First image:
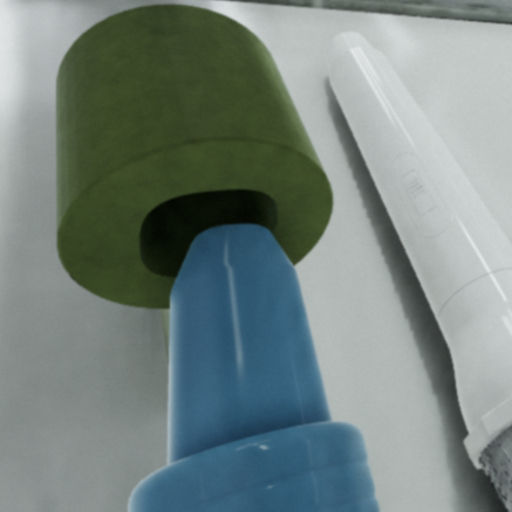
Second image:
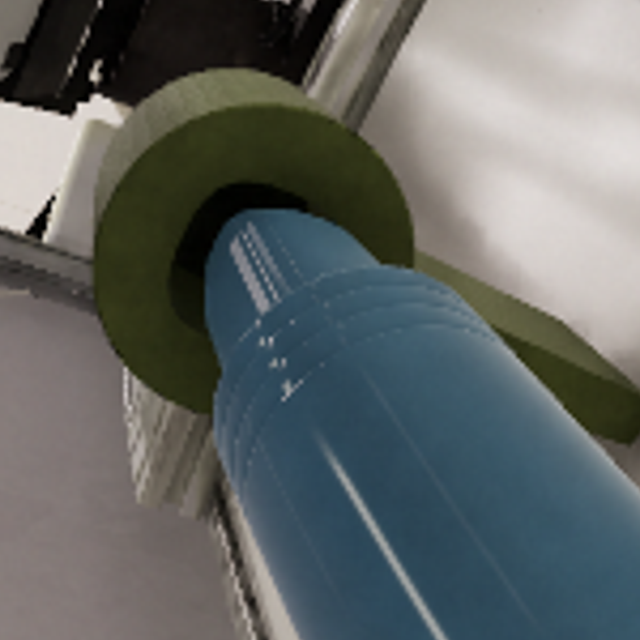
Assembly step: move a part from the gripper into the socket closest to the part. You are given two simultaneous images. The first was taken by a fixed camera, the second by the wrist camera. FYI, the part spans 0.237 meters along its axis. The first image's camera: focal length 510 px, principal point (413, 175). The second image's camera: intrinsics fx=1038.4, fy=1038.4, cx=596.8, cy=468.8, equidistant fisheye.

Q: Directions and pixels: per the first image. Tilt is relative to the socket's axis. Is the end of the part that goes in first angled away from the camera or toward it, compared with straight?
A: toward

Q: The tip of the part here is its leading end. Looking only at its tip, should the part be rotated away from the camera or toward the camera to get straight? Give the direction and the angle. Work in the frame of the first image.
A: Away from the camera, 8°

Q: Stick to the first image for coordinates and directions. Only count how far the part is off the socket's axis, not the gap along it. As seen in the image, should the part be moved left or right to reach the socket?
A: Left

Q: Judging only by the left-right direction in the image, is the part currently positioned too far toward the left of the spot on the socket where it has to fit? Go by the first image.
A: No

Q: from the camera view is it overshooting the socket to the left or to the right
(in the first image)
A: to the right

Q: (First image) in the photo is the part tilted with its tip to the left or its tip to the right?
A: right
